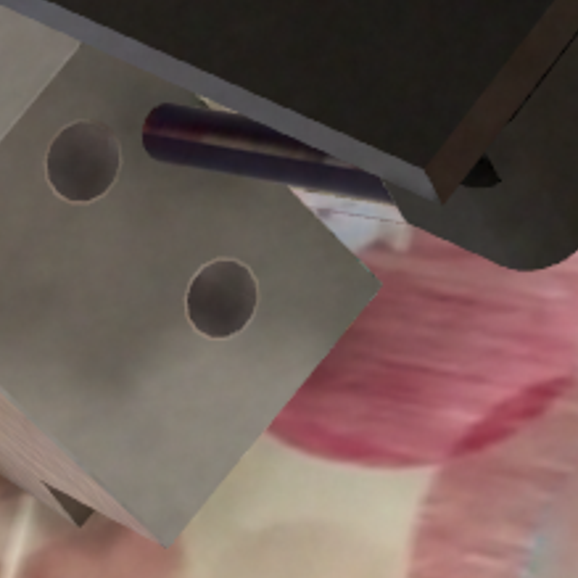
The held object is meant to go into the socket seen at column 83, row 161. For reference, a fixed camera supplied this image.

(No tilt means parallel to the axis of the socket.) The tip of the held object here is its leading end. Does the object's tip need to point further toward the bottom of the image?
No
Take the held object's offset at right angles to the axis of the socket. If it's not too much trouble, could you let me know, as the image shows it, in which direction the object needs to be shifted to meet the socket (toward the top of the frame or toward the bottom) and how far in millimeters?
Toward the bottom of the frame, 7.8 mm
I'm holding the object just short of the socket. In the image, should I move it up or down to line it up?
down
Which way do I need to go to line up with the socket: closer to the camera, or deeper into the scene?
Closer to the camera.
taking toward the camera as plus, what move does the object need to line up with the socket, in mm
+7.7 mm
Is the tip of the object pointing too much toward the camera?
Yes
